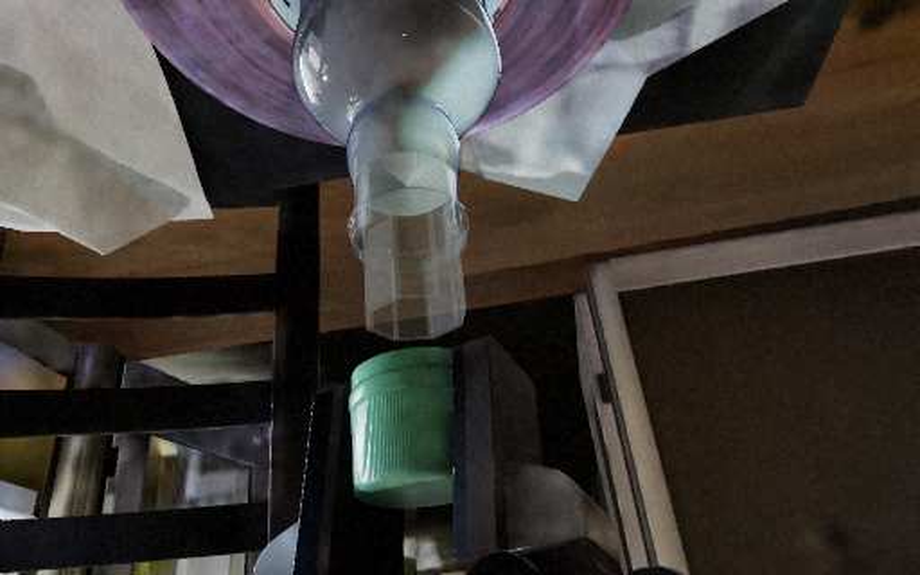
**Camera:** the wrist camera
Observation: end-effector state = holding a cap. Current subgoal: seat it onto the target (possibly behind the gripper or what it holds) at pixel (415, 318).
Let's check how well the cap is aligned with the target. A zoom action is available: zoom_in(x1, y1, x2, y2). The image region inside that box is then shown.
zoom_in(280, 180, 640, 540)
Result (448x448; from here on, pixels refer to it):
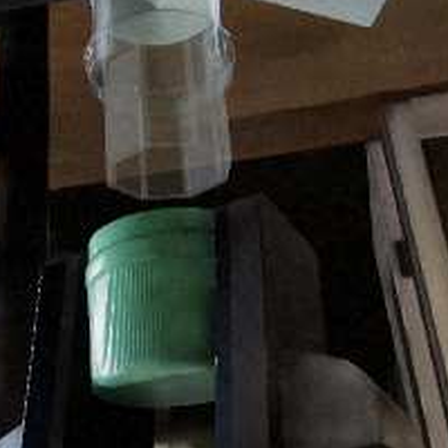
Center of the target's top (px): [168, 172]
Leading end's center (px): [169, 241]
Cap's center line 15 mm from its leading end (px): [177, 335]
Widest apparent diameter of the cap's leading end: 161 px
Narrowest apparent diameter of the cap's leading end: 62 px
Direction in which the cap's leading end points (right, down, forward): [-0.11, -0.86, 0.50]
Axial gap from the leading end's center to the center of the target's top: 0.95 cm
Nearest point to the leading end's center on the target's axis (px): [172, 228]
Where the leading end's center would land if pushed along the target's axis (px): [165, 186]
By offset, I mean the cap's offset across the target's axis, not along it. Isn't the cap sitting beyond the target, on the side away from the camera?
Yes
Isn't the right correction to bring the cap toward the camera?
Yes
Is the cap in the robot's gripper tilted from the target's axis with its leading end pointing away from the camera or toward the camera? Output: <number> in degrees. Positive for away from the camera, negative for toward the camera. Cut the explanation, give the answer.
0.1
